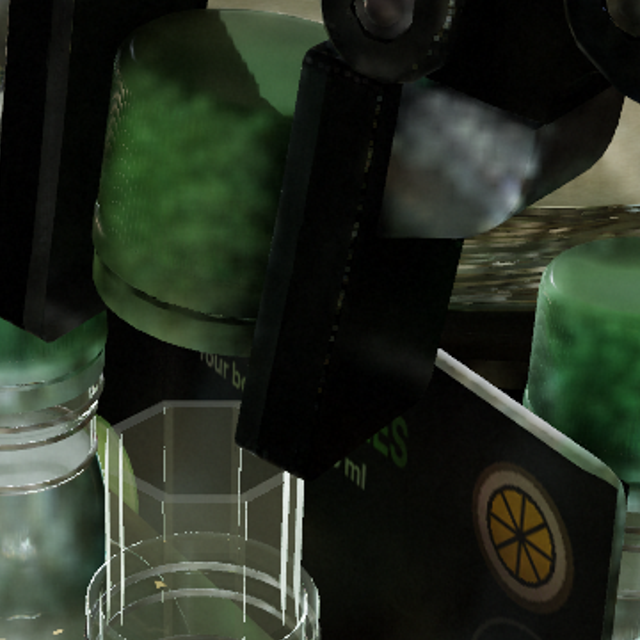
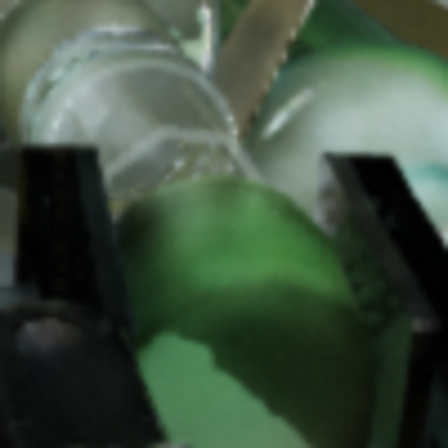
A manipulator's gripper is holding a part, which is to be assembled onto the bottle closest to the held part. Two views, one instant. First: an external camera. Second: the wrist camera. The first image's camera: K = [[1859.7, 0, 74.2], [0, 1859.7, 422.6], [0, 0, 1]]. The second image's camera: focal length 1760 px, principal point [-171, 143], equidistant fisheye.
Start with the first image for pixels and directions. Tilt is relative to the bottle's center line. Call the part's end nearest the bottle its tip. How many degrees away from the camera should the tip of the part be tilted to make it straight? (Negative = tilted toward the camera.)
-3°
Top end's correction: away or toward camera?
away
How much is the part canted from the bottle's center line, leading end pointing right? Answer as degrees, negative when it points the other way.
-7
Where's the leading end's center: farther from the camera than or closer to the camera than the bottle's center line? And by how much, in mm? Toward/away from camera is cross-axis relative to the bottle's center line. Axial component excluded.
Closer, 0.6 mm
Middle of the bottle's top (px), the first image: [203, 449]
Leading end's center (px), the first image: [225, 286]
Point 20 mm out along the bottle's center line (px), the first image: [205, 265]
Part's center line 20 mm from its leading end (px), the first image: [256, 88]
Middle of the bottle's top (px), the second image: [178, 214]
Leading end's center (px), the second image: [208, 292]
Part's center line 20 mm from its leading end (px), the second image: [241, 395]
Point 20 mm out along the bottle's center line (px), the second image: [232, 294]
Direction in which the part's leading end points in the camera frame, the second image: [0.05, -0.37, 0.93]
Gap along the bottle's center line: 18.1 mm
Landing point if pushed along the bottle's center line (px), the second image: [161, 220]
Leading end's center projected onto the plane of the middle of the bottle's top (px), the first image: [222, 452]
